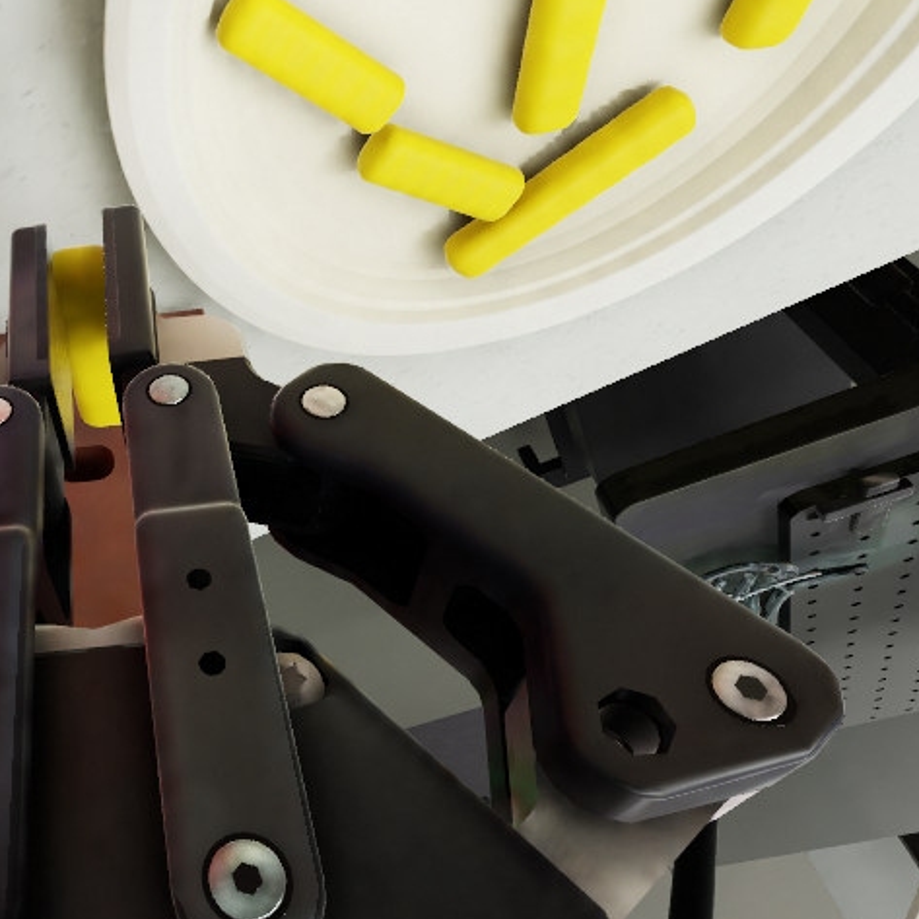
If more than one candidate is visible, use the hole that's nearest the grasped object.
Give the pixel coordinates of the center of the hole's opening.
(85, 463)
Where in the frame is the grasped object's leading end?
(110, 412)
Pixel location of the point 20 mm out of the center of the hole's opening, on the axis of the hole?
(71, 405)
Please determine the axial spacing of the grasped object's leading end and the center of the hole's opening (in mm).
17.4 mm
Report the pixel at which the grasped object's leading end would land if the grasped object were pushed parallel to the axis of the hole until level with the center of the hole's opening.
(119, 463)
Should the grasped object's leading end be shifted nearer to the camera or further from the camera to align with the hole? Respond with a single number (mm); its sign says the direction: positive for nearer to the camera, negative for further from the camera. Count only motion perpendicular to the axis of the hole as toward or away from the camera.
-2.1
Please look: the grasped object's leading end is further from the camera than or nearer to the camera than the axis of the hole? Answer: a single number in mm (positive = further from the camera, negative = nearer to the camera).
-2.1
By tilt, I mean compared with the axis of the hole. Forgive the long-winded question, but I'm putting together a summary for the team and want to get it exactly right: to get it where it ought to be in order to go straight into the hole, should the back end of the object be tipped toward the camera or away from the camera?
Away
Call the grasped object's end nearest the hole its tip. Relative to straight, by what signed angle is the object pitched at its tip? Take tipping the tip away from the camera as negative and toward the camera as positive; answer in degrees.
-9°
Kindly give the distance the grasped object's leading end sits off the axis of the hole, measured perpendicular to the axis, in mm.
7.9 mm
